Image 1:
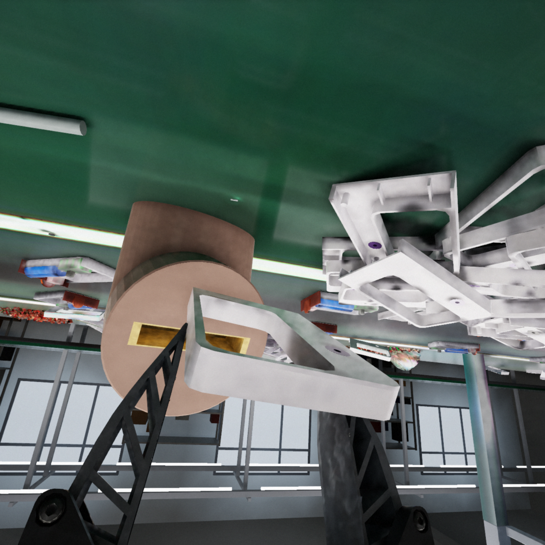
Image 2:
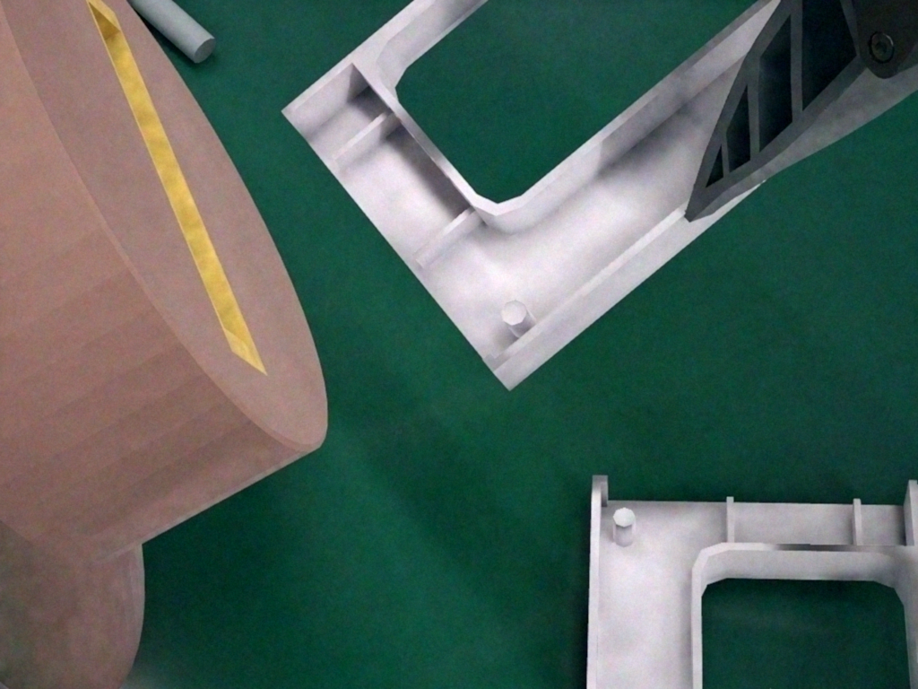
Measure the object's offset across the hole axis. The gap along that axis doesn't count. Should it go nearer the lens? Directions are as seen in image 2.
Yes
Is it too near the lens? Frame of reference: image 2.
No
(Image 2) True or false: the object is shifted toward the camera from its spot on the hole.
False
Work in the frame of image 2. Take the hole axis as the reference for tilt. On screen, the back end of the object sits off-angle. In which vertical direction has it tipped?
Up
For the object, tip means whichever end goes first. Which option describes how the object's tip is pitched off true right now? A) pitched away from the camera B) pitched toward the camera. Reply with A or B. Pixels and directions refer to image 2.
B
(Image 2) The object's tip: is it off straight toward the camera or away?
Toward, by 8°.
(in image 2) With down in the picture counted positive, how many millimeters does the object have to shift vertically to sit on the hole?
-29.1 mm
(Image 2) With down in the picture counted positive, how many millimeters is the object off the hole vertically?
29.1 mm
